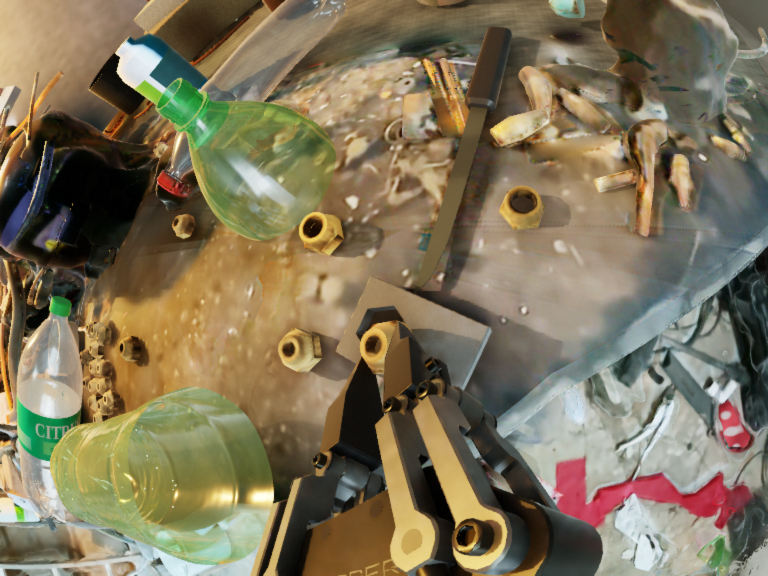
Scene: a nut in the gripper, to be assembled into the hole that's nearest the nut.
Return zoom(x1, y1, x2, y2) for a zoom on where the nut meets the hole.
zoom(330, 280, 510, 460)
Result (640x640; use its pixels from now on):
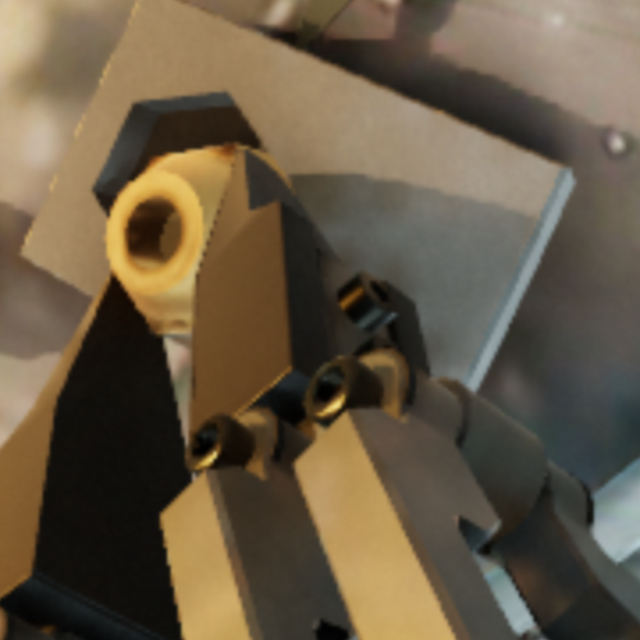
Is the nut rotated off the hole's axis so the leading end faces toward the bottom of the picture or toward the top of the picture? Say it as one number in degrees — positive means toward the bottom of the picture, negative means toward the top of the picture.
1
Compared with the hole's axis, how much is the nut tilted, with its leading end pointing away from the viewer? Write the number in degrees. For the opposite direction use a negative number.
-18
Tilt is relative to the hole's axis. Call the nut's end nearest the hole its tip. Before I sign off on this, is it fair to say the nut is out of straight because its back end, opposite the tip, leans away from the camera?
Yes
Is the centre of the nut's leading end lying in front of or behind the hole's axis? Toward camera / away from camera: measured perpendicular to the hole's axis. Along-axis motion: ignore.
in front
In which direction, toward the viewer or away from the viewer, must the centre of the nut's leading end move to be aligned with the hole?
away
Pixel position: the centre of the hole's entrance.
(184, 183)
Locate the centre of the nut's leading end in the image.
(236, 249)
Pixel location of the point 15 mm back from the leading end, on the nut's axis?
(169, 235)
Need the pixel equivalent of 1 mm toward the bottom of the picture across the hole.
6.9
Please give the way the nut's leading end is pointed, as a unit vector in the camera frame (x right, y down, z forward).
[0.60, 0.26, 0.76]
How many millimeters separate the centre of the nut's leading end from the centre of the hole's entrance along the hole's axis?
4.2 mm
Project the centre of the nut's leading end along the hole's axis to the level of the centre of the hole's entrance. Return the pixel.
(246, 250)
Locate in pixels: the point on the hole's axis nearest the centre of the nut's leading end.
(174, 180)
